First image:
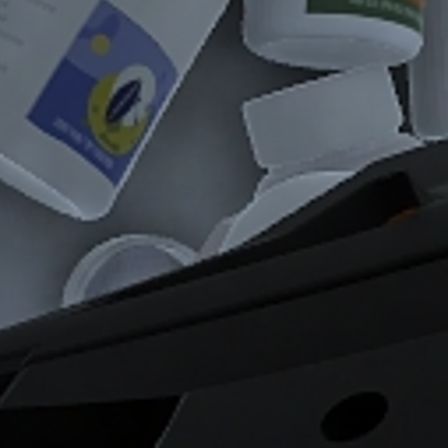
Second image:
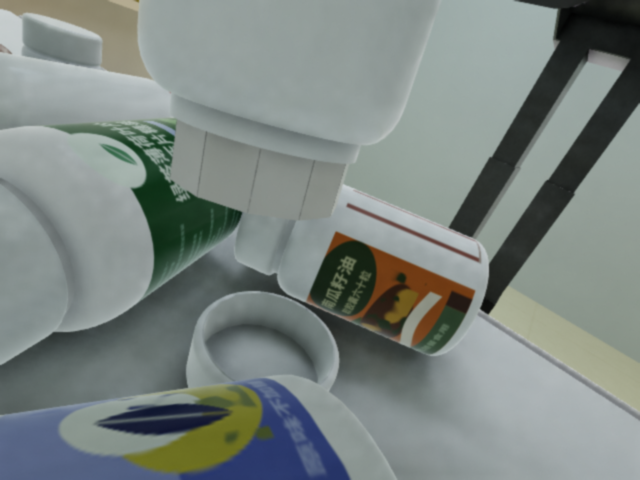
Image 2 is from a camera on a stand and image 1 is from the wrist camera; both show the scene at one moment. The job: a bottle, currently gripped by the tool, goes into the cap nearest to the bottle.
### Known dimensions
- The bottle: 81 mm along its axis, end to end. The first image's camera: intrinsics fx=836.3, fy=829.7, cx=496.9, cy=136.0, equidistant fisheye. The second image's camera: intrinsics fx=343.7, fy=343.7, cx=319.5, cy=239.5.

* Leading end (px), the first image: (263, 289)
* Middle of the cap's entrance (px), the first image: (152, 319)
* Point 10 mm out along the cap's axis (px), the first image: (166, 324)
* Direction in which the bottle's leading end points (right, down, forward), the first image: [-0.75, 0.04, 0.66]
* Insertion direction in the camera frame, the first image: [-0.67, 0.08, 0.74]
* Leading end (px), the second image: (257, 187)
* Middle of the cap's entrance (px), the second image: (272, 336)
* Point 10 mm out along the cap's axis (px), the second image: (283, 308)
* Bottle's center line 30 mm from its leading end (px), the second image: (291, 26)
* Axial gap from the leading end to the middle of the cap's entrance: 40.0 mm
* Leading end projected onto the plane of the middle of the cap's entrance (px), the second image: (216, 327)
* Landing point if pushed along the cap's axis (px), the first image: (192, 275)
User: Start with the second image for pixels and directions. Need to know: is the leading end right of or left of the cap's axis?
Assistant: Left
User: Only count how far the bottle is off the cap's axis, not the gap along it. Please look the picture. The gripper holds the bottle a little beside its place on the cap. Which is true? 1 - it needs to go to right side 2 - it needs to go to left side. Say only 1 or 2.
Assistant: 1
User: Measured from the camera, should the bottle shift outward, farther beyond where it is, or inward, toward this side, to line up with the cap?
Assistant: Outward
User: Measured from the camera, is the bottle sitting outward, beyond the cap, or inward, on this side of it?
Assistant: Inward
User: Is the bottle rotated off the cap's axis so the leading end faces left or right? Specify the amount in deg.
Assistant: Right, 5 degrees
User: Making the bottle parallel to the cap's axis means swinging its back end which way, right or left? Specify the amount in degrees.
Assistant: Right, 5 degrees
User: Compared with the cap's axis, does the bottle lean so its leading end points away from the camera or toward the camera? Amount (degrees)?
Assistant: Toward, 5 degrees
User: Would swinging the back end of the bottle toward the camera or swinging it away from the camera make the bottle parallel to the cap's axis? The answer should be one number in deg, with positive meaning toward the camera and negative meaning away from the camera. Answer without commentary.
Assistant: 5
